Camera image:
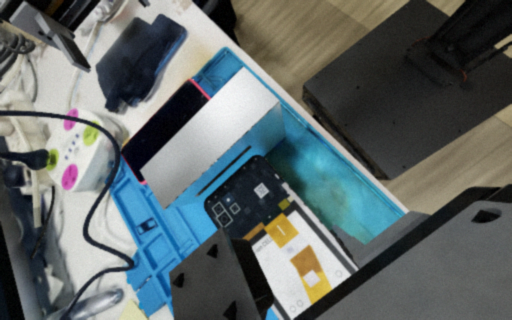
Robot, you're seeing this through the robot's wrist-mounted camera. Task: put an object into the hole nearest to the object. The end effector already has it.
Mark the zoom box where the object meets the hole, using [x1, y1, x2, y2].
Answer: [150, 60, 410, 320]
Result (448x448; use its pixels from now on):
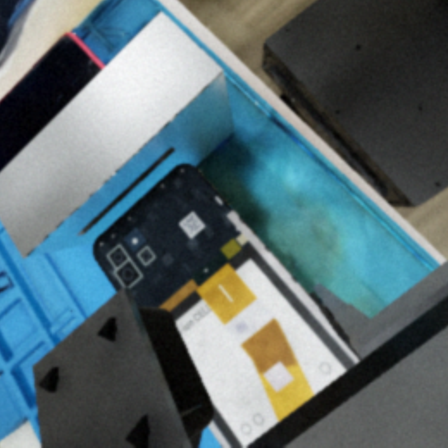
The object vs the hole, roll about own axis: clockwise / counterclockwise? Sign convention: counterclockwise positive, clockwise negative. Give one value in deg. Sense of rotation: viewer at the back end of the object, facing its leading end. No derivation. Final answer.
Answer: 0
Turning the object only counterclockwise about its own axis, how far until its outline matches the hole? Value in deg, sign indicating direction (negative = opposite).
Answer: 0
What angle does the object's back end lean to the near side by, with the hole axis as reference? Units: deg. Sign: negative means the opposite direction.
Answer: 0
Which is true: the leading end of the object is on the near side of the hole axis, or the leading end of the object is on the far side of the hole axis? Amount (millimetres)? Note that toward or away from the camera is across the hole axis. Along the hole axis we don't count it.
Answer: Can't tell exactly from this view: somewhere between 14 mm to the near side and 1 mm to the near side. A closer look or another angle would help.
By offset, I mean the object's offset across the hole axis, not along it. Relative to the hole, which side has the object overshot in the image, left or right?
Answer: Right
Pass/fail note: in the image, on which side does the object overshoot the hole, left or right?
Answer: Right
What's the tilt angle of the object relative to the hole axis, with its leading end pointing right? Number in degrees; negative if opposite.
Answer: 0
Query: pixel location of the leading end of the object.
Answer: (137, 203)
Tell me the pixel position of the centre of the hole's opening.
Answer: (125, 192)
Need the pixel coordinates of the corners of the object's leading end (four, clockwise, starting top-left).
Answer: (91, 242), (179, 161), (183, 163), (98, 241)
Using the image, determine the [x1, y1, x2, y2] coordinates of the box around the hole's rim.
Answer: [75, 146, 176, 236]
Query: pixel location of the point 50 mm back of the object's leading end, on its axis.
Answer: (196, 279)
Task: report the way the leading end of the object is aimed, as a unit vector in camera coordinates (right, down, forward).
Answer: [-0.63, -0.73, 0.25]
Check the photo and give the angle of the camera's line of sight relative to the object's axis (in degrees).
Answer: 74 degrees
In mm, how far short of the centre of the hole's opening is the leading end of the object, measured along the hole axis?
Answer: 10 mm
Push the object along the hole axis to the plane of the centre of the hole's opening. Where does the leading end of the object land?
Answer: (126, 188)
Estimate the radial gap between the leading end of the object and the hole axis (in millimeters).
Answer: 5 mm
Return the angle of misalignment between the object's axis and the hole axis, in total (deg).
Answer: 0 degrees
